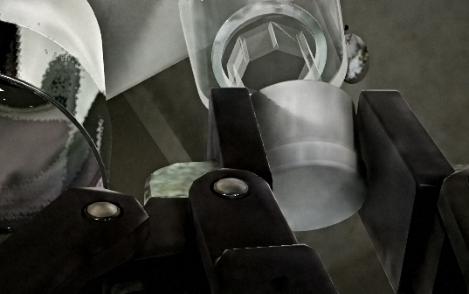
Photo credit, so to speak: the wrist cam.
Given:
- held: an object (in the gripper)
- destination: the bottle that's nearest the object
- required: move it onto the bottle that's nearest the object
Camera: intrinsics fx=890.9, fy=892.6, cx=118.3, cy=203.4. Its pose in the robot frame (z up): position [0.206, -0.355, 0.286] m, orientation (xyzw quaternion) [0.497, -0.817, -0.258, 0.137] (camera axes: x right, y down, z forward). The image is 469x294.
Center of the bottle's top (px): [276, 84]
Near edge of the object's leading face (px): [281, 81]
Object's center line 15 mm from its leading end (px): [301, 182]
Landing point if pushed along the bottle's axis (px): [286, 92]
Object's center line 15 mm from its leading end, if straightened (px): [304, 158]
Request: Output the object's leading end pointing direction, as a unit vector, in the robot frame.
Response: [0.37, -0.16, -0.91]
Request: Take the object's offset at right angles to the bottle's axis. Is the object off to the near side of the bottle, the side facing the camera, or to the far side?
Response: far
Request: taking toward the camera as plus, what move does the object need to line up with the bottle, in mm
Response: +2.3 mm
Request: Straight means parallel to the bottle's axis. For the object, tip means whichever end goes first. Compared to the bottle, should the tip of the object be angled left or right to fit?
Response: Left.
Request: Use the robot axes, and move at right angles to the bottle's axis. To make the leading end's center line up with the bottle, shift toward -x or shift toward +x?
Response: +x
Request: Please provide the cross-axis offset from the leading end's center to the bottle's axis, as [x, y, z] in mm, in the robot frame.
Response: [2.5, 1.2, 0.0]
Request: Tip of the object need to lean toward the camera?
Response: No
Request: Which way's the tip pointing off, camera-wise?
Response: Toward the camera.
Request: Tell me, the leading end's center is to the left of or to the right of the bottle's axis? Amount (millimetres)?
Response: Right, 1.6 mm
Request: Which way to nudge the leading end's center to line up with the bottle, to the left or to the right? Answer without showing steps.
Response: Left
